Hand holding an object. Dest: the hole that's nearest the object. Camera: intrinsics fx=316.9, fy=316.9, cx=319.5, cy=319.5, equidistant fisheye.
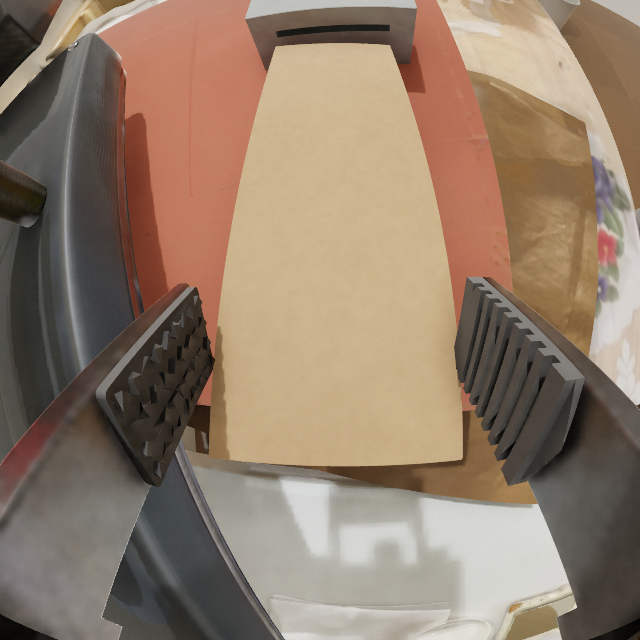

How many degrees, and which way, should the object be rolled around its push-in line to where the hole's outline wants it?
4.2° counterclockwise.
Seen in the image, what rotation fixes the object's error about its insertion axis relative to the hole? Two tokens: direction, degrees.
anticlockwise 4.2
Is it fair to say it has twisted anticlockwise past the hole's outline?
No
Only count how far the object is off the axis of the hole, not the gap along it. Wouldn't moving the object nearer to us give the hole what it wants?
Yes
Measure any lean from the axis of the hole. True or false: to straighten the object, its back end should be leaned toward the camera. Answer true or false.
false
